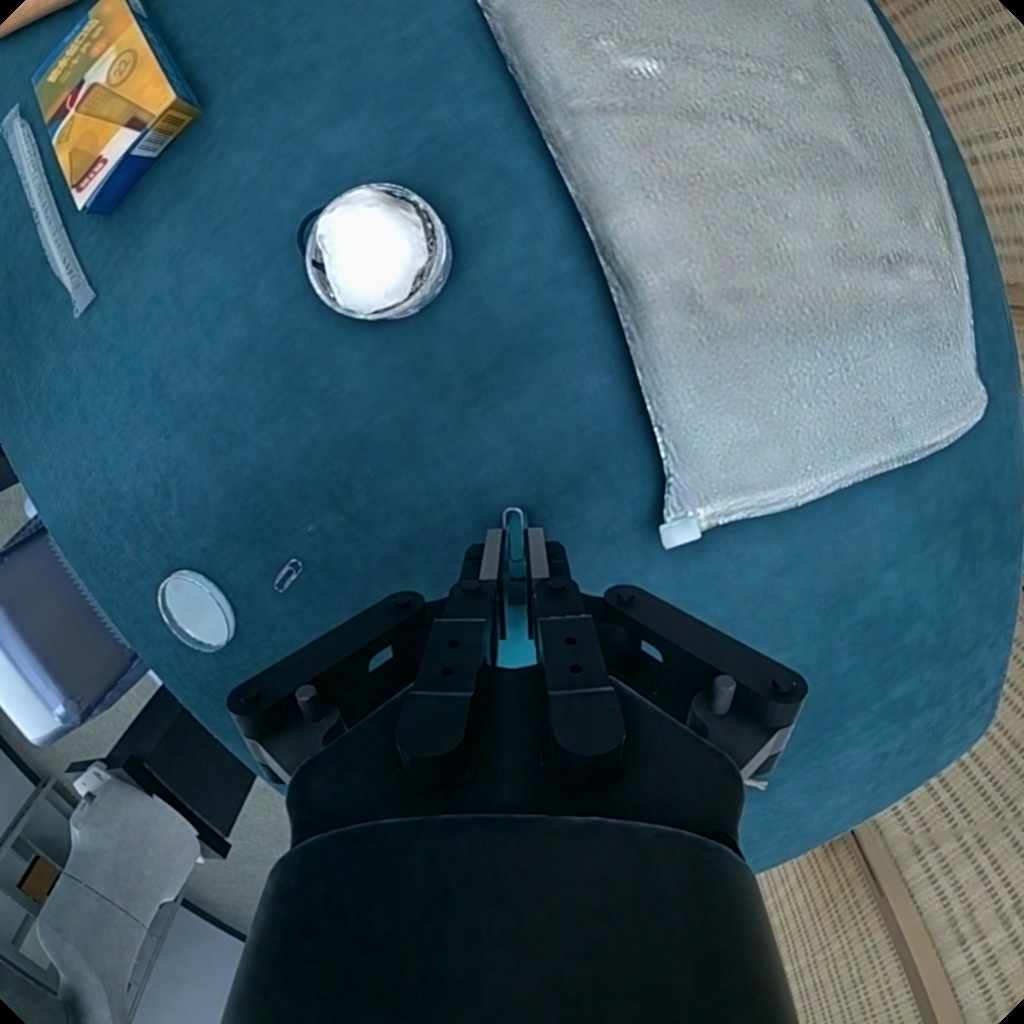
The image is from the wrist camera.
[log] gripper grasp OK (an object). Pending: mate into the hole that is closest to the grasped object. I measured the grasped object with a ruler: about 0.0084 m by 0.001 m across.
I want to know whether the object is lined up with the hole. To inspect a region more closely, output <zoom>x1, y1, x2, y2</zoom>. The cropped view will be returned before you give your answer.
<zoom>440, 500, 580, 640</zoom>
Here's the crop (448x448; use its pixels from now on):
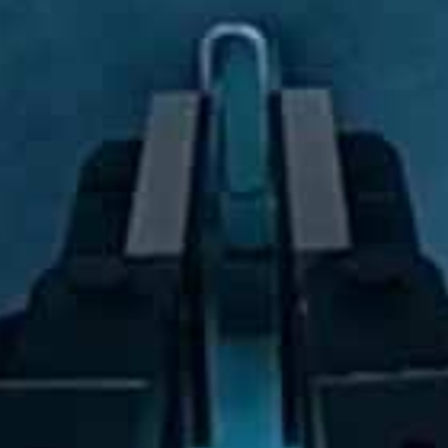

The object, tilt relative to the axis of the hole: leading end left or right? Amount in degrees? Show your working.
Leading end at [248, 252]
20 mm back along its center line: [240, 95]
If it were straight, that would be at [253, 95]
The difference has a component of 13.2 px left
At about 9.06 px/mm, that's 13.2 / 9.06 = 1.5 mm
Its back end leans asin(1.5 / 20) = 4° that way, so its leading end points right
Answer: right, 4°

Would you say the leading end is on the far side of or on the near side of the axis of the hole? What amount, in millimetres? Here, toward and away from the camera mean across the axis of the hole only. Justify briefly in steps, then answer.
Leading end at [248, 252], hole at [248, 251]
Gap along the axis ≈ 2.9 mm
Pushed straight in, it lands at [247, 274]
Its miss has a component of 22.3 px to the near side
Scale that way ≈ 4.28 px/mm
Offset = 22.3 / 4.28 = 5.2 mm
Answer: near side, 5.2 mm

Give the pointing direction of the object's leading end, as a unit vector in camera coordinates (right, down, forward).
[0.05, 0.93, 0.37]

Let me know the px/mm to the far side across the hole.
4.2

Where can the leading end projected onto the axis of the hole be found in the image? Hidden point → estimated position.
[249, 230]
